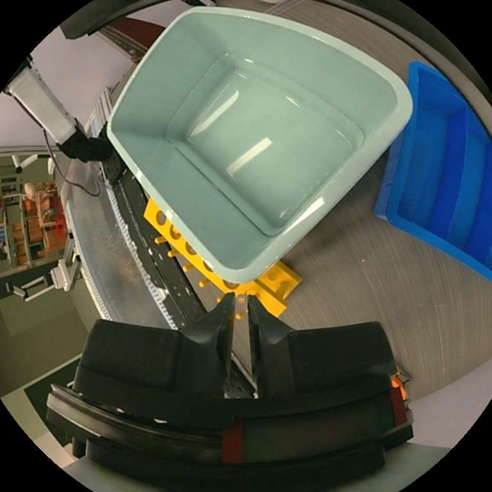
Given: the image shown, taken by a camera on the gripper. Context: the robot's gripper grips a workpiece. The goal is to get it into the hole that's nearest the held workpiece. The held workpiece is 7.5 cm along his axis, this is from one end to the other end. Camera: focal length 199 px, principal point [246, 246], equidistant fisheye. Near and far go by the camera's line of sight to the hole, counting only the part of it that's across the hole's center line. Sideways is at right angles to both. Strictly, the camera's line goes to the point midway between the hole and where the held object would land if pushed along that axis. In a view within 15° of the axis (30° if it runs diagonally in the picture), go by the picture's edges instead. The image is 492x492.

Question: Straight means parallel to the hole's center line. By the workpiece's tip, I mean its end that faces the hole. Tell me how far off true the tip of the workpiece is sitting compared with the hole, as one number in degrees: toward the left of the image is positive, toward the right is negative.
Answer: 3°
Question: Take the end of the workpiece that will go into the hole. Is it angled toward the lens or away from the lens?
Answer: Away from the lens
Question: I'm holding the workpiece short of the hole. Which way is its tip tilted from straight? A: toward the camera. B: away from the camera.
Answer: B
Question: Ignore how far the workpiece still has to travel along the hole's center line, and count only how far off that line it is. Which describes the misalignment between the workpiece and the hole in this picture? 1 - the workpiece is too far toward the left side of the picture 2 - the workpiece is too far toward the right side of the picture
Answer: 1
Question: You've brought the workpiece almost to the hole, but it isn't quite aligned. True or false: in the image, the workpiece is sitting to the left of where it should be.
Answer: True
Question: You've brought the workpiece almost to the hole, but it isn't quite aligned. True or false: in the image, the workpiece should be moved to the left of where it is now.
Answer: False
